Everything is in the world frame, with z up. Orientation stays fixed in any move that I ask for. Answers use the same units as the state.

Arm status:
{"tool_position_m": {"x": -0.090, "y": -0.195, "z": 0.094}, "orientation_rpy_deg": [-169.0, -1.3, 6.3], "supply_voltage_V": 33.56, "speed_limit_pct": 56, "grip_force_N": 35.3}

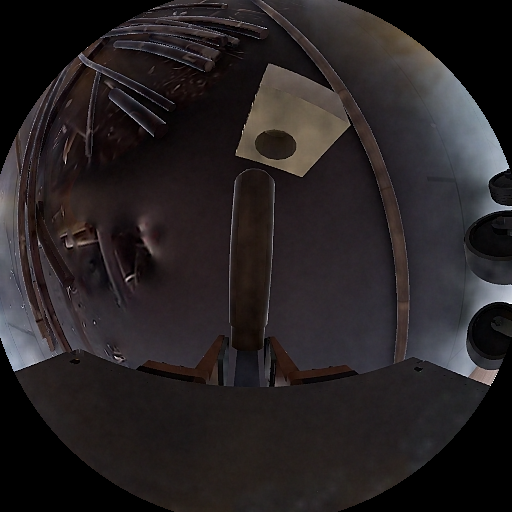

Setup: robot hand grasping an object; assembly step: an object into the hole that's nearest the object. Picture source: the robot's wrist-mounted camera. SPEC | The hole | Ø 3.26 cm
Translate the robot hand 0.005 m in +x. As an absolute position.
{"x": -0.085, "y": -0.195, "z": 0.094}
